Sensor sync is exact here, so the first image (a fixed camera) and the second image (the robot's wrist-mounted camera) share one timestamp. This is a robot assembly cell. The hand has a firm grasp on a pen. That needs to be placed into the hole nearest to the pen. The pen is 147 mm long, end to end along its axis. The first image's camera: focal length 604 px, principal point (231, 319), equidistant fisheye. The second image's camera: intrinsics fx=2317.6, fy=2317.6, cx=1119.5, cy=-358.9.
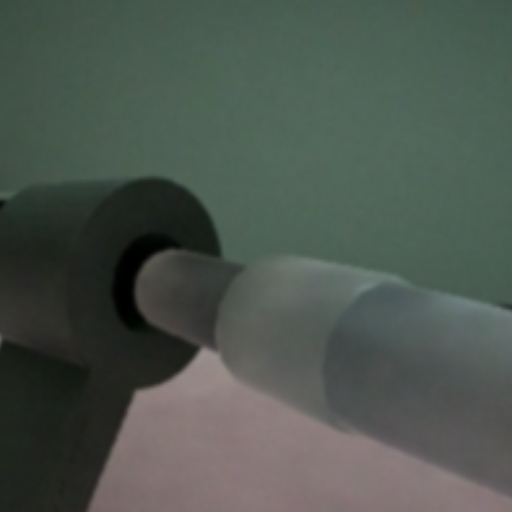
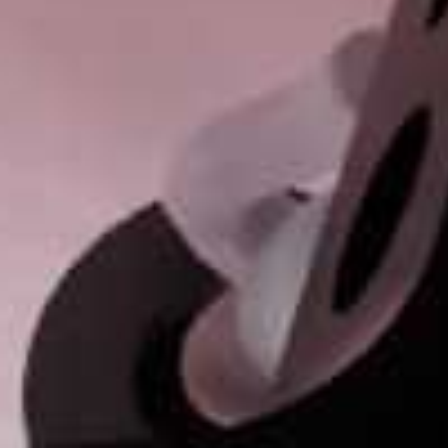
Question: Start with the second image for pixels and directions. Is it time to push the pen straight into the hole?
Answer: No. Swing the pen's tail end 12° to the left, pivoting on its leading end. Then push it straight in.
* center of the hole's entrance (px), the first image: (153, 284)
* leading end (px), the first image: (165, 287)
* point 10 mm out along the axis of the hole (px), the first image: (207, 293)
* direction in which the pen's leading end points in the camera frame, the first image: [-0.62, -0.22, 0.75]
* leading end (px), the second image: (246, 363)
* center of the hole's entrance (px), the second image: (232, 367)
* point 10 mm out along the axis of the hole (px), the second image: (239, 338)
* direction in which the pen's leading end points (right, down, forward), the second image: [-0.55, 0.43, 0.72]
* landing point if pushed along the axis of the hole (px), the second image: (244, 372)
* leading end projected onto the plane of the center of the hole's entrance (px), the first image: (148, 284)
